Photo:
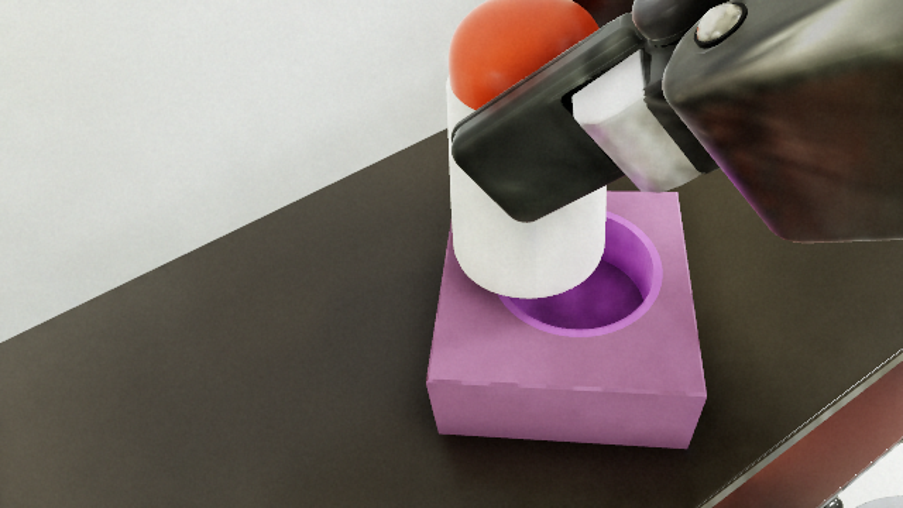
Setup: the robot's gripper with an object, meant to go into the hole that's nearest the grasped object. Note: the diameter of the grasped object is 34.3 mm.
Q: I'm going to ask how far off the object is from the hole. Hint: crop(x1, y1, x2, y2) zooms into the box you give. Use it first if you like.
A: crop(200, 0, 700, 500)
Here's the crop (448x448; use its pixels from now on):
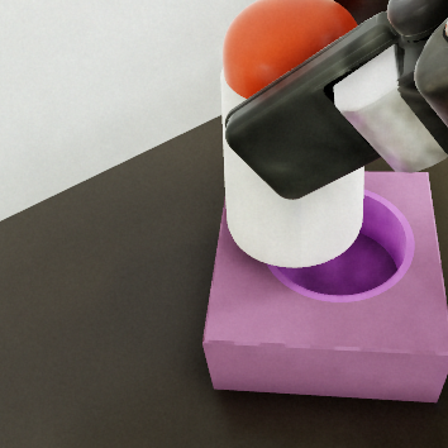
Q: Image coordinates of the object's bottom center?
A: [294, 220]
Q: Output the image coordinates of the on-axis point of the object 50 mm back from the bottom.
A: [291, 46]
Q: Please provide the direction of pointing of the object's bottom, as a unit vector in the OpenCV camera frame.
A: [0.09, 0.69, 0.72]
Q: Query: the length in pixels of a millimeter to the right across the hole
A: 3.9
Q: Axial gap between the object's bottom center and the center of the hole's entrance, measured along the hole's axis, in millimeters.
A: 4 mm
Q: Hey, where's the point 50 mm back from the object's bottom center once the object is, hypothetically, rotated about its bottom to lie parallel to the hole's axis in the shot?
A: [290, 53]
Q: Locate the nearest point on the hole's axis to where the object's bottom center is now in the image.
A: [336, 230]
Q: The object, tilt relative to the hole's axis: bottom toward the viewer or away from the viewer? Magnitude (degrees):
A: toward, 3°
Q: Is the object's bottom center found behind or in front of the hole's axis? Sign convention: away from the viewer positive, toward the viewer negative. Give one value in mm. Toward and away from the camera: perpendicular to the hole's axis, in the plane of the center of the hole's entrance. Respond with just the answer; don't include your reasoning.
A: 3
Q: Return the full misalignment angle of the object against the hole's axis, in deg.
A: 3°
